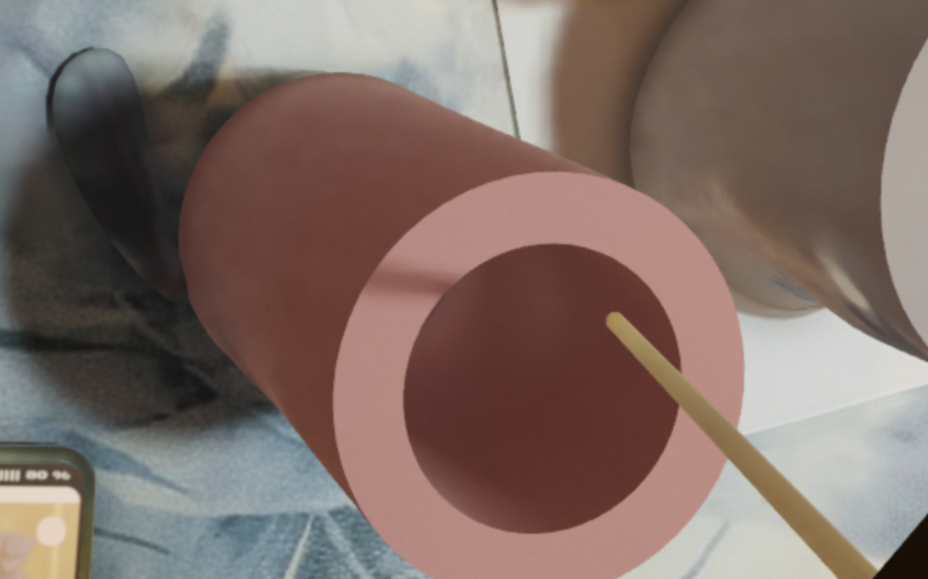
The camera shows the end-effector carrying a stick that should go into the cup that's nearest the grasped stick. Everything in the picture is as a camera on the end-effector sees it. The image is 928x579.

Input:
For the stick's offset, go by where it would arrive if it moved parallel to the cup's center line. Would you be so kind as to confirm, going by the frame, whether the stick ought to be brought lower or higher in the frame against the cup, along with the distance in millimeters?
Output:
Lower, 17.3 mm
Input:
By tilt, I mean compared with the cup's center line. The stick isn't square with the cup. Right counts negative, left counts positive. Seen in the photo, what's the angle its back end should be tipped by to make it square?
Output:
-11.8°
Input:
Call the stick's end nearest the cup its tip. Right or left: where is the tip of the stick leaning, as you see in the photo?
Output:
right
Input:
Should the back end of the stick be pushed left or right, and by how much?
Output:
Right, 11.8°
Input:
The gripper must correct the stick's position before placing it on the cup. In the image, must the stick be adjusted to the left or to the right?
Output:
To the left
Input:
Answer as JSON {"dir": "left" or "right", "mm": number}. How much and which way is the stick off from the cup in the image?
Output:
{"dir": "right", "mm": 5.9}
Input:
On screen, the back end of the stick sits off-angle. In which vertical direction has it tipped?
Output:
Up
